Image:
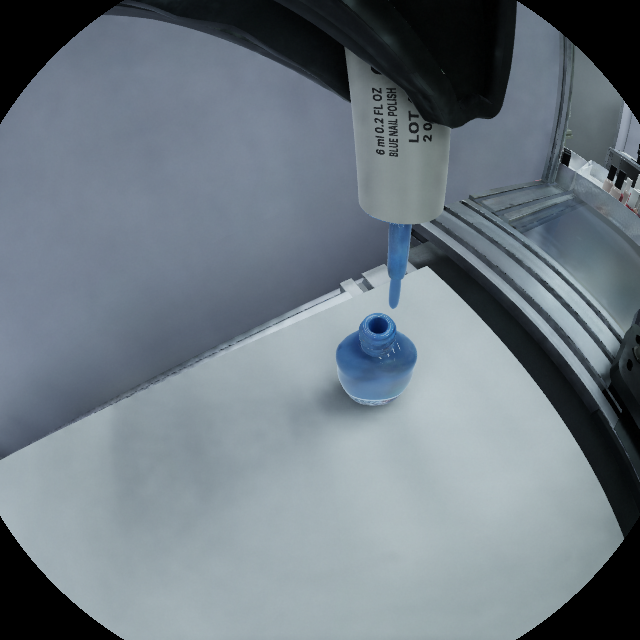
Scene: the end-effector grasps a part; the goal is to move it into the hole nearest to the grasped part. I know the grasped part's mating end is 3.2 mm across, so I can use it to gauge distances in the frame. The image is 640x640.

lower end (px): [393, 307]
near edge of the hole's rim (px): [377, 333]
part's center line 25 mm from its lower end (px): [399, 237]
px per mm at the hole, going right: 3.1
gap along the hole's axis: 10.2 mm
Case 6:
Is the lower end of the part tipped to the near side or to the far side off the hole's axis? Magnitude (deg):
2° to the far side
